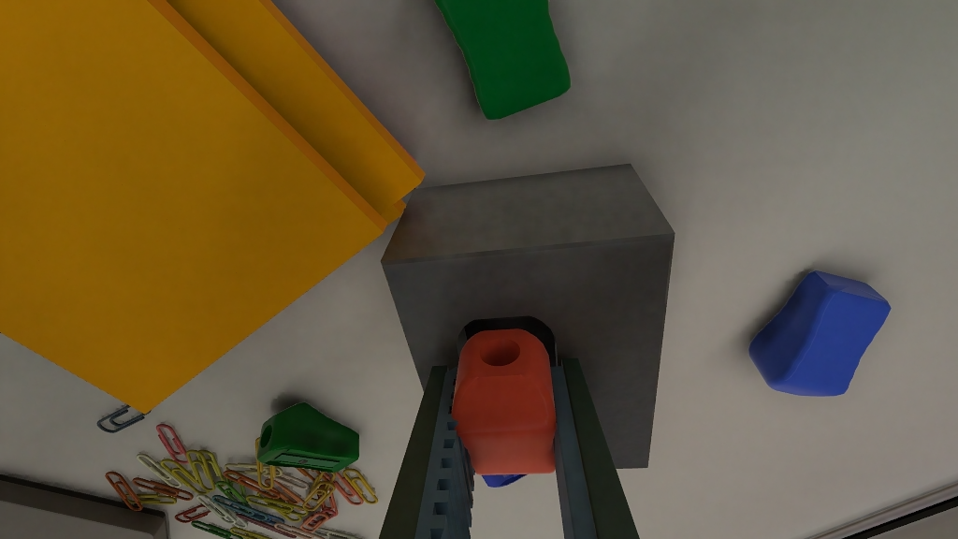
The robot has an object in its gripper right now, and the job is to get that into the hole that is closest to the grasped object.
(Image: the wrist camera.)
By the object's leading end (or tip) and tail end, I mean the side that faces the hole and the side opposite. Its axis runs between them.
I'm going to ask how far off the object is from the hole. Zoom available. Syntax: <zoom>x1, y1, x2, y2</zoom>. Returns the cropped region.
<zoom>330, 210, 600, 480</zoom>
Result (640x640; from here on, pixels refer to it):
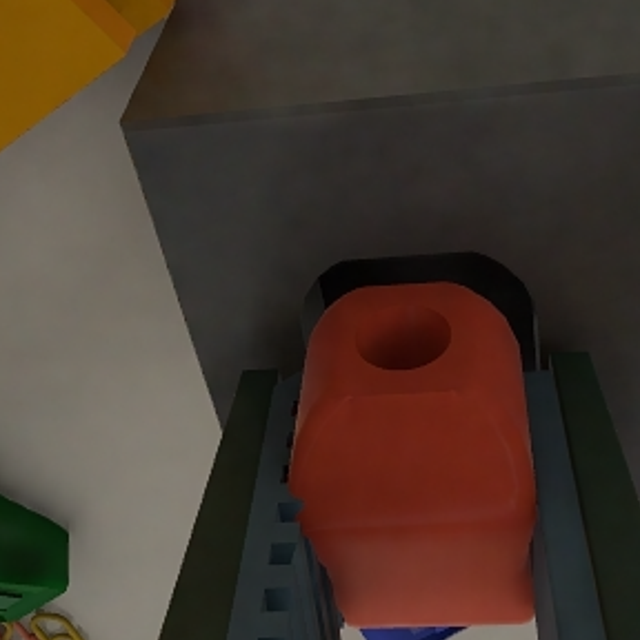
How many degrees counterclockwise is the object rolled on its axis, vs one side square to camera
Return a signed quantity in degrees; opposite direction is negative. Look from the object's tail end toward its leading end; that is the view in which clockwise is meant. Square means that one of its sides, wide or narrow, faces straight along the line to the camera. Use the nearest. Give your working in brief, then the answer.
Across its leading end, its midline runs from (323, 429) to (523, 420)
Square to the camera, that would run from (322, 422) to (523, 426)
So it's rolled about 5° counterclockwise
So: 5
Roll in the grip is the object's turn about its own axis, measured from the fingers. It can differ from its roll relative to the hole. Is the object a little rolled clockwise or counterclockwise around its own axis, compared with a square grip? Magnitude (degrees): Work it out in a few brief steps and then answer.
Across its leading end, its midline runs from (323, 429) to (523, 420)
Square in the fingers, that would run from (323, 427) to (523, 421)
So it's rolled about 1° counterclockwise
So: 1 degree counterclockwise
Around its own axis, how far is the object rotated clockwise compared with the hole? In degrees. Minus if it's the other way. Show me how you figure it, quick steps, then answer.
Across its leading end, its midline runs from (323, 429) to (523, 420)
Matched to the hole, that would run from (323, 430) to (523, 418)
So it's rolled about 1° clockwise
So: 1
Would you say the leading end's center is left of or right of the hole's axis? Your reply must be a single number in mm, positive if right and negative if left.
-0.6
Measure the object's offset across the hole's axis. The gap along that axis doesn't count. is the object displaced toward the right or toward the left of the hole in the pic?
toward the left
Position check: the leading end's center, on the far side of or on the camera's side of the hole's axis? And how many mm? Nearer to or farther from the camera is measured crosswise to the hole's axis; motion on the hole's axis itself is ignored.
0.5 mm to the far side
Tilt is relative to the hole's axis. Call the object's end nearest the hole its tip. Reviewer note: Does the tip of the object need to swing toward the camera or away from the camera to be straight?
The tip needs to swing 3° toward the camera.
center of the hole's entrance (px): (429, 399)
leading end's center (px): (422, 424)
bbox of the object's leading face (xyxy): [308, 281, 528, 544]
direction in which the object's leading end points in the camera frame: [0.06, -0.51, 0.86]
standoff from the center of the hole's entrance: 2.8 mm
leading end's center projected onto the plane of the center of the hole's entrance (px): (422, 402)
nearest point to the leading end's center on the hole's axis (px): (429, 421)
